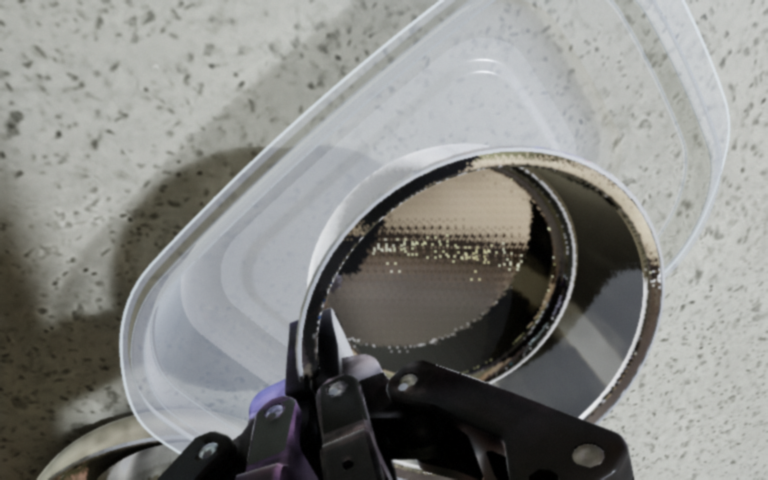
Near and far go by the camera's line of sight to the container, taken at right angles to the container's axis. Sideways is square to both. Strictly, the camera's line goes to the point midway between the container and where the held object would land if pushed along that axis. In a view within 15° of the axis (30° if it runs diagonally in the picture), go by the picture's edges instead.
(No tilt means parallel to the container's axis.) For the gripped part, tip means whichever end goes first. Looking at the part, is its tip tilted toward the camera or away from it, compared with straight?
away
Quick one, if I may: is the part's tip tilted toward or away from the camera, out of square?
Away
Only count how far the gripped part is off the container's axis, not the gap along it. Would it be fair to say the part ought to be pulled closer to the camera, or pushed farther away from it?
pushed
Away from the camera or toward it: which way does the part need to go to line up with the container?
away
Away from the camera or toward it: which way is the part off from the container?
toward
